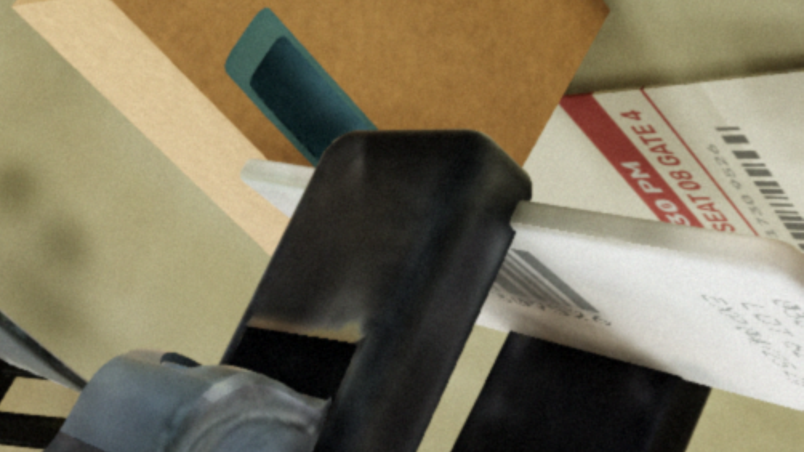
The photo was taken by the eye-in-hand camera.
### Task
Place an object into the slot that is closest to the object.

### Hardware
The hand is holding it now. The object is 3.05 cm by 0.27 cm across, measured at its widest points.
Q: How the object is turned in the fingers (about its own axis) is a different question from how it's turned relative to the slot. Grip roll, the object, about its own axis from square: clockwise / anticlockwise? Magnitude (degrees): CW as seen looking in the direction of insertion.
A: Anticlockwise, 0.8°
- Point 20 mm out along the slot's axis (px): (468, 156)
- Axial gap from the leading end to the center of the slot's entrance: 0.57 cm
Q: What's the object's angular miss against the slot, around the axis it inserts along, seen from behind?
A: 6.0 degrees counterclockwise
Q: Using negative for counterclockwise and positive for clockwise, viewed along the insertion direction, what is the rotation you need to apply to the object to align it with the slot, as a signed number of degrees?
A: +6.0°
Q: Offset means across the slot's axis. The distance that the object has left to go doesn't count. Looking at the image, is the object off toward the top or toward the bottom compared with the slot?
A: It's off toward the bottom of the image.
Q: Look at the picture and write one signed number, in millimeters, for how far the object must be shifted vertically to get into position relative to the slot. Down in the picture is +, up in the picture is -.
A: -10.2 mm
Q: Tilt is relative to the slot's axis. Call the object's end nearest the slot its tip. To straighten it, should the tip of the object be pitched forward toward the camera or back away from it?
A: The tip should be pitched forward toward the camera.
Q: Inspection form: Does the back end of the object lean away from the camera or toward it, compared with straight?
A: The back end leans 1.8° toward the camera.
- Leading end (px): (322, 233)
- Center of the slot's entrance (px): (350, 152)
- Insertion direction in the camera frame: [-0.56, -0.03, 0.83]
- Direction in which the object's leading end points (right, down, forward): [-0.52, -0.09, 0.85]
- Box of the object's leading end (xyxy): [231, 155, 405, 303]
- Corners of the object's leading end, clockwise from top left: (243, 155), (405, 285), (395, 303), (231, 175)
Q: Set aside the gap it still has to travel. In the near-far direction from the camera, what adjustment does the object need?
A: Move it farther from the camera.
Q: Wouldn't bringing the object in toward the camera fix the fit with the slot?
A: No
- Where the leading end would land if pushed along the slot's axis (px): (292, 229)
